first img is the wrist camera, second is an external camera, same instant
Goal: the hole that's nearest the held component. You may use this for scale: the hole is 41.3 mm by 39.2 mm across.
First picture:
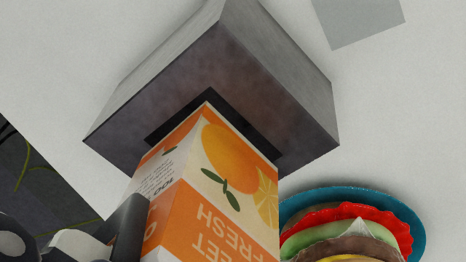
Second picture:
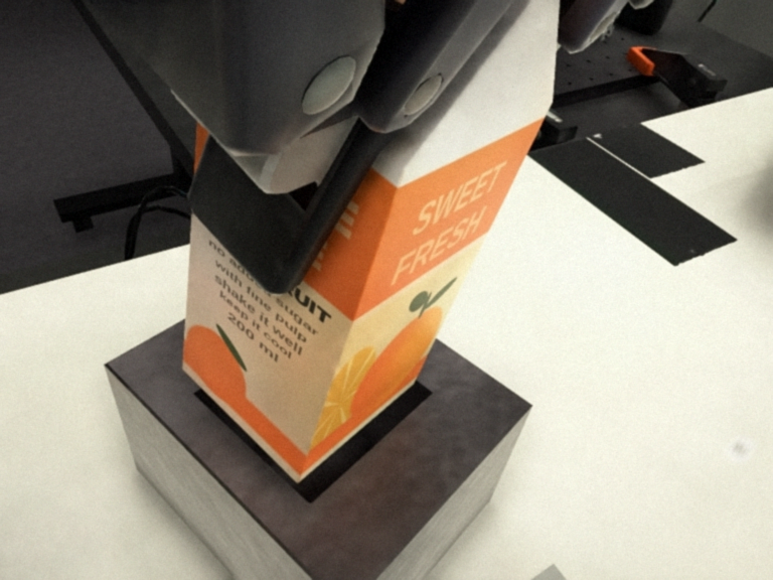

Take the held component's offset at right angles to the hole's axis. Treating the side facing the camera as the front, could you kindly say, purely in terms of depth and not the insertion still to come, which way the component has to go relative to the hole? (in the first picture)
Toward the front
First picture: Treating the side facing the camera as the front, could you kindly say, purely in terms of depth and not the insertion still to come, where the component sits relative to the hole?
Behind it
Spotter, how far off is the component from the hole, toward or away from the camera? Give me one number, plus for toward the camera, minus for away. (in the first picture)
-3.1 mm
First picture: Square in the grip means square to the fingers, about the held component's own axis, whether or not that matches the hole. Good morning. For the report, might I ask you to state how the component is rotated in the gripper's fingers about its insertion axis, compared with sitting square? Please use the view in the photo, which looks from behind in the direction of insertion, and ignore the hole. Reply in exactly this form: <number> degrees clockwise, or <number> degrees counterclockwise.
2.8 degrees clockwise
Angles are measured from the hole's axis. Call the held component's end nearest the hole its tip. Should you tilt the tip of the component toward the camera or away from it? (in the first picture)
toward
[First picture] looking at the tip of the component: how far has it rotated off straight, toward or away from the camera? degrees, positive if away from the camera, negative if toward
+8.3°
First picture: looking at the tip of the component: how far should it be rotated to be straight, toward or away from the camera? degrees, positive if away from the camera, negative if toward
-8.3°
